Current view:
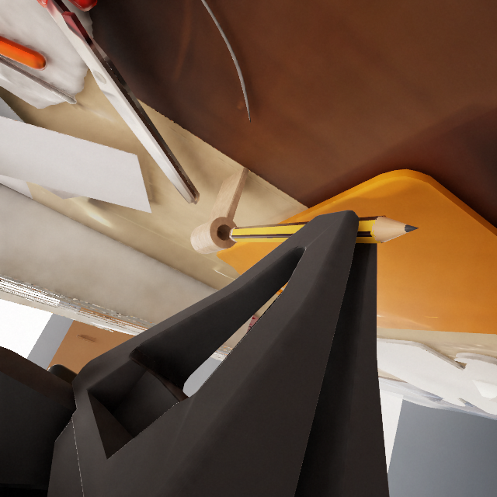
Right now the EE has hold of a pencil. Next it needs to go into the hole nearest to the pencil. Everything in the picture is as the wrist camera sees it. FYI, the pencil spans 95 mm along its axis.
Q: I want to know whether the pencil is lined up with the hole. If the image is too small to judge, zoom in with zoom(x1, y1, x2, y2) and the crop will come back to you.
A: zoom(200, 190, 300, 290)
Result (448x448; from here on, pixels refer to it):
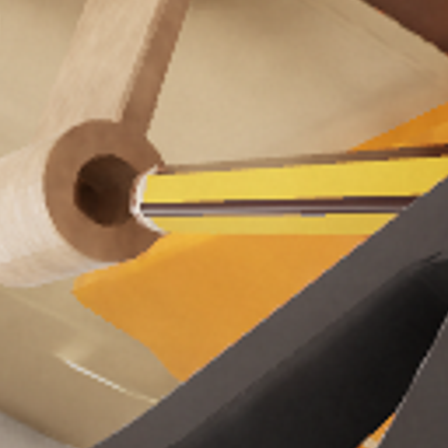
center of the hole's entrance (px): [108, 190]
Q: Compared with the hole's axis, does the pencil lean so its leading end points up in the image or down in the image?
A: up
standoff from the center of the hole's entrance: 8.6 mm
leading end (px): [154, 199]
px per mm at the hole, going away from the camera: 8.3
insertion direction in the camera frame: [-0.51, 0.12, 0.85]
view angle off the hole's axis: 28°
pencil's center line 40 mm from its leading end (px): [367, 192]
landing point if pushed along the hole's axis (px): [116, 211]
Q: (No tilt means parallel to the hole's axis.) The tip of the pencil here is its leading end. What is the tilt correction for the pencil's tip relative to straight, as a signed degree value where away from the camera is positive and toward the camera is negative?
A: -6°
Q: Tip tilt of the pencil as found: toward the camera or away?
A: As found, the tip is tilted 6° away from the camera.
